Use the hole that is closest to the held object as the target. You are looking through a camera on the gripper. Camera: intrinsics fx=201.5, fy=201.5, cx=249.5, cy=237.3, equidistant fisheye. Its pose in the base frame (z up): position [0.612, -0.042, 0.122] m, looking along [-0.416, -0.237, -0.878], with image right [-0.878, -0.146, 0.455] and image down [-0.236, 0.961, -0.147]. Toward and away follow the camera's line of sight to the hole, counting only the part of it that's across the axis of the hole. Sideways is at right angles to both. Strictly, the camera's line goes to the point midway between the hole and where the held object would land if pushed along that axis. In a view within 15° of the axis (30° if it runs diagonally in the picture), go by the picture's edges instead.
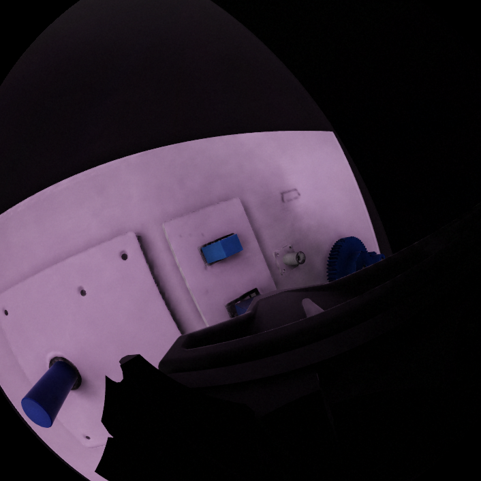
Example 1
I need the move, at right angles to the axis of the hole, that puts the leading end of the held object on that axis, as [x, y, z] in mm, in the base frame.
[0.2, 0.5, 0.0]
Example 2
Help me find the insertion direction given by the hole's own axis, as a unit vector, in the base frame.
[0.00, 0.00, -1.00]
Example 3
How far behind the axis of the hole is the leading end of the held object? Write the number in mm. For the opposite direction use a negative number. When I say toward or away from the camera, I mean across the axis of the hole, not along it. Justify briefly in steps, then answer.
Leading end at [248, 306], hole at [246, 306]
Gap along the axis ≈ 3.0 mm
Pushed straight in, it lands at [246, 305]
Its miss has a component of 0.2 px away from the viewer
Scale that way ≈ 1.5 px/mm
Offset = 0.2 / 1.5 = 0.1 mm
Answer: 0.1
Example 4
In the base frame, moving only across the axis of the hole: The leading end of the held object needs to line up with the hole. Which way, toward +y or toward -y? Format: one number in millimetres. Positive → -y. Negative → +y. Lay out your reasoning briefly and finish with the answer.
Move toward the bottom of the picture ≈ 0.5 mm, along [0.21, 0.98, 0.00]
Move away from the viewer ≈ -0.1 mm, along [-0.98, 0.21, 0.00]
y: 0.5 × 0.98 + -0.1 × 0.21 = 0.5 mm
Answer: -0.5
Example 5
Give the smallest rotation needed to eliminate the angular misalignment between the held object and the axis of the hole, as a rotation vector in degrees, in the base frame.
[0, 2, 0]
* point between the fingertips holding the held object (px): [270, 305]
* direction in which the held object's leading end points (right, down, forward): [-0.49, 0.14, 0.86]
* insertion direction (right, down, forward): [-0.46, 0.15, 0.88]
